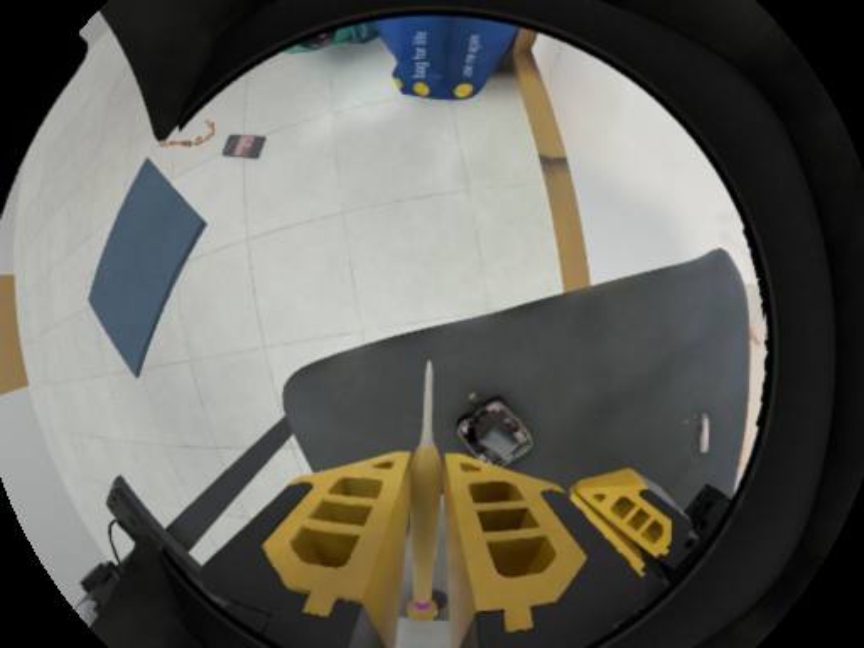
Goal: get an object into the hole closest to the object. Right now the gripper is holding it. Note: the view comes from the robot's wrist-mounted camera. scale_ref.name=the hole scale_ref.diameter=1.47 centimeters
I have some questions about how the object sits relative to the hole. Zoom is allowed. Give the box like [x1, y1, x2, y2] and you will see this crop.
[330, 478, 500, 648]
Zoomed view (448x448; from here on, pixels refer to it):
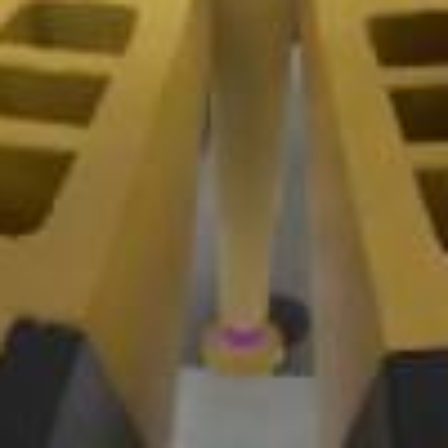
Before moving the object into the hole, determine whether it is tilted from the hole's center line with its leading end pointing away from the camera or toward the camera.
away
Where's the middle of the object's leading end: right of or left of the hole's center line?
left
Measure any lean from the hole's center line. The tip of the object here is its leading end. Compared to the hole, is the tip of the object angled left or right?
Left.
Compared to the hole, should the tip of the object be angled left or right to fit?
Right.
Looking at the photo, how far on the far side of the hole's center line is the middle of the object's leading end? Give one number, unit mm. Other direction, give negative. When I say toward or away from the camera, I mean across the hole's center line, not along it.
-7.5
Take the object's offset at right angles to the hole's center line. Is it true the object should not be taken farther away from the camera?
No
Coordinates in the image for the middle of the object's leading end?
(242, 352)
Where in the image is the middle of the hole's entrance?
(270, 322)
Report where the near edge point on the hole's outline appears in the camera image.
(280, 351)
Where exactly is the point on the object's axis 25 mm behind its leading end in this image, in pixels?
(244, 288)
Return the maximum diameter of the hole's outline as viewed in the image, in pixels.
80
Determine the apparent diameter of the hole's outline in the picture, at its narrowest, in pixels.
58
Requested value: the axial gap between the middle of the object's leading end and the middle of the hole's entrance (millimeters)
3.4
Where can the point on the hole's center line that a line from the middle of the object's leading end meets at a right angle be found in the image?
(268, 314)
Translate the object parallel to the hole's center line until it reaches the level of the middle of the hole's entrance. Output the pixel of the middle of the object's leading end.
(245, 360)
